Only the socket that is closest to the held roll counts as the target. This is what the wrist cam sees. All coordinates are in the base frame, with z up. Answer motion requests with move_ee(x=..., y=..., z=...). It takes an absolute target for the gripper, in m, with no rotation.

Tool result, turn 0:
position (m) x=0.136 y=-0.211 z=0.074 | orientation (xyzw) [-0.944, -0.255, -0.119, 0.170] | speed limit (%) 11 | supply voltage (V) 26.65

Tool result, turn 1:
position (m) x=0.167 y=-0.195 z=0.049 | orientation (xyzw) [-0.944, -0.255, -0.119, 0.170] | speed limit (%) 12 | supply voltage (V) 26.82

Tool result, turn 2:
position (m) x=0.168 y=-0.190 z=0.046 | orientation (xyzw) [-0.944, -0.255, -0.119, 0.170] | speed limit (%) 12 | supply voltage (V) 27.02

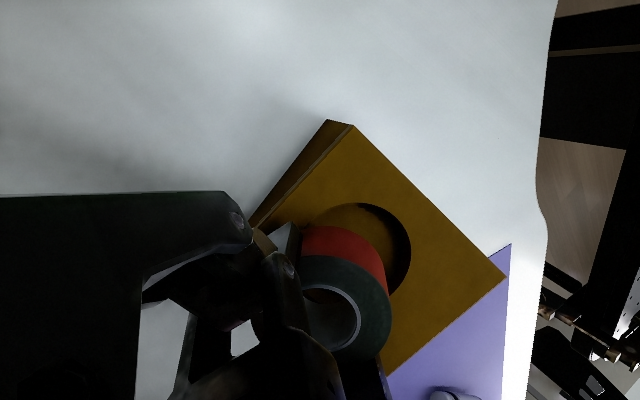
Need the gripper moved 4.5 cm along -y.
move_ee(x=0.168, y=-0.235, z=0.046)
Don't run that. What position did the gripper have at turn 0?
x=0.136 y=-0.211 z=0.074
